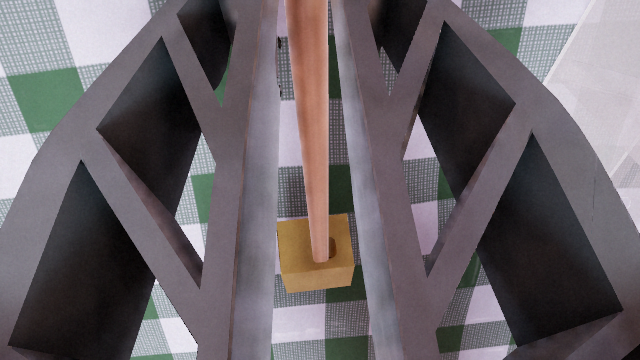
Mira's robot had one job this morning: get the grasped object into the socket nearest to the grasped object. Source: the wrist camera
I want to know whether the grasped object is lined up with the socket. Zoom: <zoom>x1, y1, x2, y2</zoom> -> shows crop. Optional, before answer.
<zoom>280, 210, 380, 310</zoom>
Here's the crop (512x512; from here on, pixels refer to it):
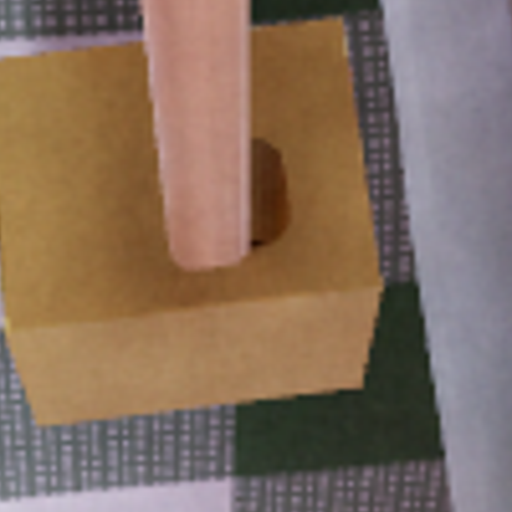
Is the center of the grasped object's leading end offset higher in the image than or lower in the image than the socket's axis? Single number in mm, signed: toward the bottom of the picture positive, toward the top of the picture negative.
4
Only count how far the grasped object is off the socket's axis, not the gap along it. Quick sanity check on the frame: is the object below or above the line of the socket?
Below
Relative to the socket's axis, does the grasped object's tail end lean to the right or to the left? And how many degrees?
0°
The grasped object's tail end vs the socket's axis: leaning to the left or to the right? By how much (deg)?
0°
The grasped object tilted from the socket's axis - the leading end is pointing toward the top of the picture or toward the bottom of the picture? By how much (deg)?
0°
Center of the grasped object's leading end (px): (207, 232)
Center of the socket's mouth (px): (230, 194)
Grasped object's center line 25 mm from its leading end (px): (201, 140)
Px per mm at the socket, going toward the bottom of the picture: 12.6
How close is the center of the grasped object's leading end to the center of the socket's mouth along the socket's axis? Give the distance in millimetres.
Hard to tell when looking along the axis: about 0 to 18 mm. A look from the side would settle it.
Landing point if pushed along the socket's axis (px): (207, 241)
